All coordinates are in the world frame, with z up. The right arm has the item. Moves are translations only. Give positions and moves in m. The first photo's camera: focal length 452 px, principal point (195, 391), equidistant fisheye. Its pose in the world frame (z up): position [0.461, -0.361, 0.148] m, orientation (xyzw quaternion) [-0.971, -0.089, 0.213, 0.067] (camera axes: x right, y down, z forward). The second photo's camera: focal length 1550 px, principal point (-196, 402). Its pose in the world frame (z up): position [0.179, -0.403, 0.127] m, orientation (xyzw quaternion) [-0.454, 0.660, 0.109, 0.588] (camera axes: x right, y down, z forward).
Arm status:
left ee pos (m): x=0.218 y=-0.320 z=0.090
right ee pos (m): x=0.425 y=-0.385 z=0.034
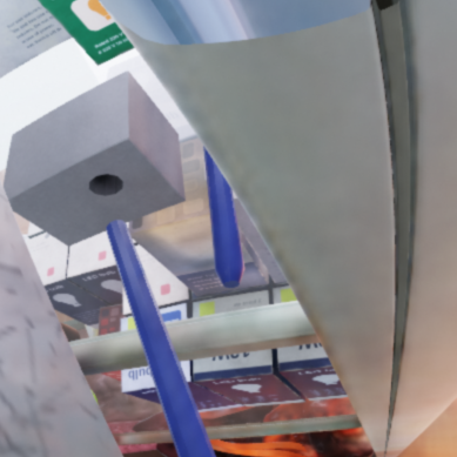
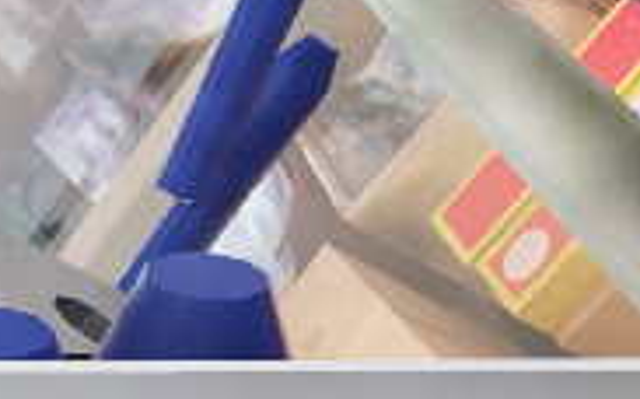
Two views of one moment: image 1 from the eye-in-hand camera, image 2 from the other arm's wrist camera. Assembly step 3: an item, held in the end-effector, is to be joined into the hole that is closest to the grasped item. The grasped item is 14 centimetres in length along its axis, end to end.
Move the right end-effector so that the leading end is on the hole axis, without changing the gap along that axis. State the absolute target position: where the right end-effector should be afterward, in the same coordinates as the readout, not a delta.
x=0.421 y=-0.386 z=0.035
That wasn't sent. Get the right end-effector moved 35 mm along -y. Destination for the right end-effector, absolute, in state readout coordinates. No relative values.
x=0.425 y=-0.420 z=0.034
